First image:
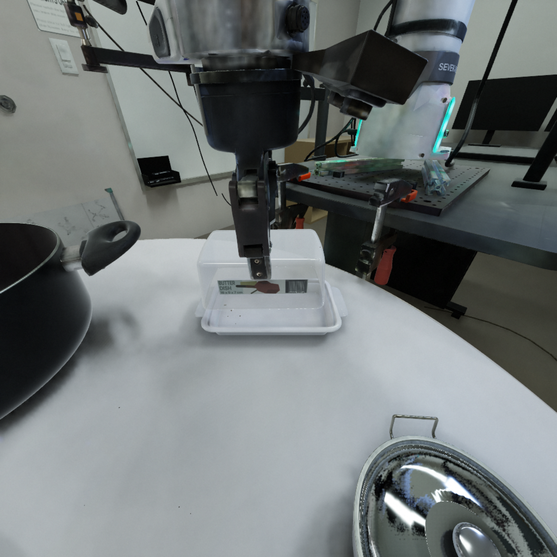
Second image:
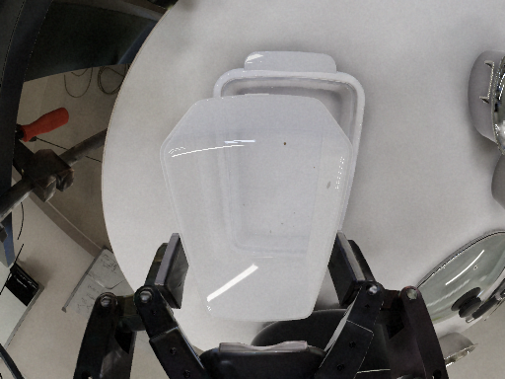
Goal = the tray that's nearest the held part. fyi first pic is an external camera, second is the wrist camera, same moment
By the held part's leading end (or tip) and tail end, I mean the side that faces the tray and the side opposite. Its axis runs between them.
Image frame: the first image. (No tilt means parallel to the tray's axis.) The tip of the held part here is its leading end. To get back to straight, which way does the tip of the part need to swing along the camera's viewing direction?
Toward the camera
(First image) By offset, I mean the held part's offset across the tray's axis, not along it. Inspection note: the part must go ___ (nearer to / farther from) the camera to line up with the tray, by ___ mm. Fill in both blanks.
Nearer to, 21 mm
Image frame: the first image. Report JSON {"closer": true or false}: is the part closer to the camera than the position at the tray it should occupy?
{"closer": false}
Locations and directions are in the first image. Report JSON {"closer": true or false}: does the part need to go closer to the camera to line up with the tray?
{"closer": true}
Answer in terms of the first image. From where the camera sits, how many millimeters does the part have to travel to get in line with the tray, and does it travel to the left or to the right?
9 mm, to the right
